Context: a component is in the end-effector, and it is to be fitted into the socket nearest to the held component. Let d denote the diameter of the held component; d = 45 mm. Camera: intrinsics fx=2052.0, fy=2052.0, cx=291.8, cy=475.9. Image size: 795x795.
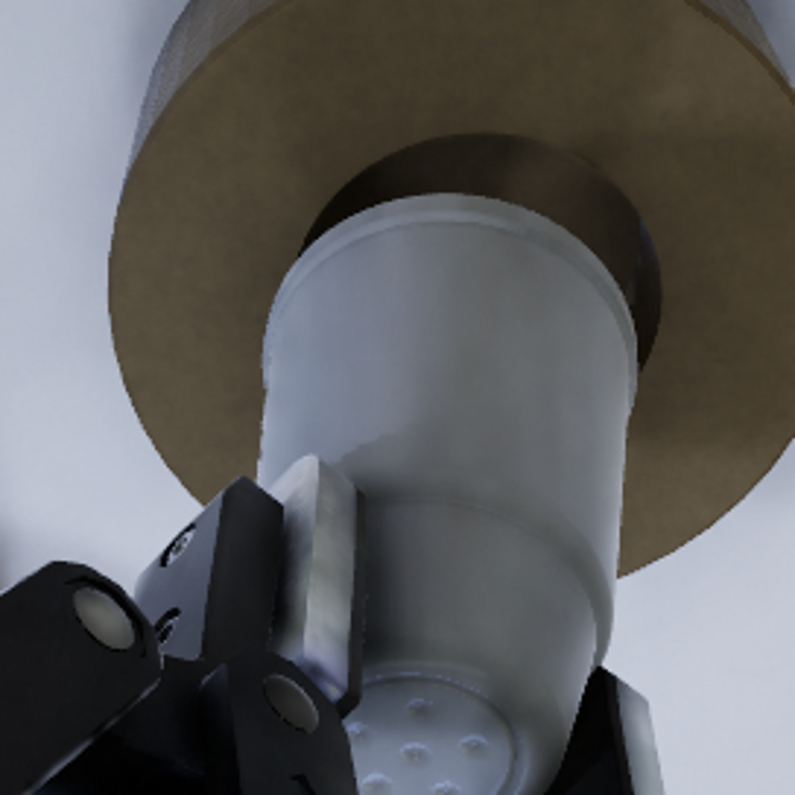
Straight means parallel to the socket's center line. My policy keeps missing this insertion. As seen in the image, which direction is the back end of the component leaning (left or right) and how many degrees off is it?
Left, 6 degrees

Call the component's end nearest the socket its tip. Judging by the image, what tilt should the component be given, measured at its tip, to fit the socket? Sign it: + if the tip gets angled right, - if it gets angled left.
-6°

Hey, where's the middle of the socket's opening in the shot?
[475, 307]

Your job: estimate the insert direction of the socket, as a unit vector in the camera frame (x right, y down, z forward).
[0.02, -0.51, 0.86]

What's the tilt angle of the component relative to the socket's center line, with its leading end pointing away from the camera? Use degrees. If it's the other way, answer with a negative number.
-4

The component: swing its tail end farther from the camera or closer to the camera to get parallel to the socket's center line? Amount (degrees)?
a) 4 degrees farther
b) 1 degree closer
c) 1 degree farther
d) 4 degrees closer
d

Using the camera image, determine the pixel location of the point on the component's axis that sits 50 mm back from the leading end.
[425, 614]

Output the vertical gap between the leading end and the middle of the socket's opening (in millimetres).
19.8 mm

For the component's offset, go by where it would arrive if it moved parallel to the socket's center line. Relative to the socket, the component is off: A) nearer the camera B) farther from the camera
A

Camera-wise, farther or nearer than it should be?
Nearer

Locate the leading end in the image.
[449, 352]

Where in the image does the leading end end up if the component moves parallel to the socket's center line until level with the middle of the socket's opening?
[443, 282]

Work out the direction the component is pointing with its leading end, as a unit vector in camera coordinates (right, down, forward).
[0.11, -0.59, 0.80]
